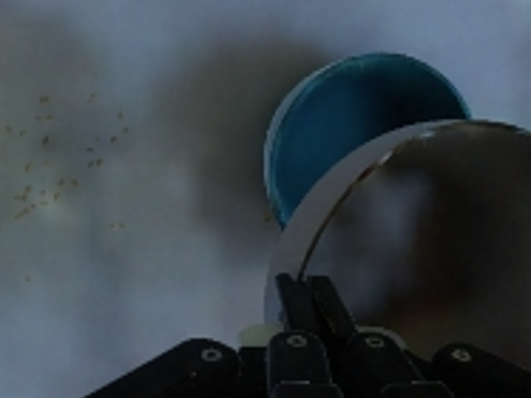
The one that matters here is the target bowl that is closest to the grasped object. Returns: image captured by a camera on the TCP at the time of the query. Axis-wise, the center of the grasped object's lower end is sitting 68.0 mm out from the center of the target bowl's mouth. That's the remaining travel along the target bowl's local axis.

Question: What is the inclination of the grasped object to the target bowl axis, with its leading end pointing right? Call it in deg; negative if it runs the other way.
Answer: 0
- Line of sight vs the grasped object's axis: 31°
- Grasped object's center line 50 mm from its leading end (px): [449, 301]
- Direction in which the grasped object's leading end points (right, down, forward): [-0.12, -0.27, 0.96]
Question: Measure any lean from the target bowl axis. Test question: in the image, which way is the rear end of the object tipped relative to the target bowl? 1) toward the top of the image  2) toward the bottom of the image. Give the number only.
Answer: 1
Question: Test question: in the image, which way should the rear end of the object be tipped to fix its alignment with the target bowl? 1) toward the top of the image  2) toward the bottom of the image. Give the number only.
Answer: 2
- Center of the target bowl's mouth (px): [382, 171]
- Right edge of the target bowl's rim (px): [474, 171]
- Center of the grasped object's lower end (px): [384, 256]
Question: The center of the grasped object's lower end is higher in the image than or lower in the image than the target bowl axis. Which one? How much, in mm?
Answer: Lower, 17.9 mm
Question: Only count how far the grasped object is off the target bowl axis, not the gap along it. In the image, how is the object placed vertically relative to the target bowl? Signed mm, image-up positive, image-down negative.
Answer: -17.9 mm
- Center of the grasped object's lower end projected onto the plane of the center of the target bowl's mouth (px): [327, 207]
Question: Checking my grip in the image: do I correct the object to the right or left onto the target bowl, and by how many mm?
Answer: Right, 28.5 mm
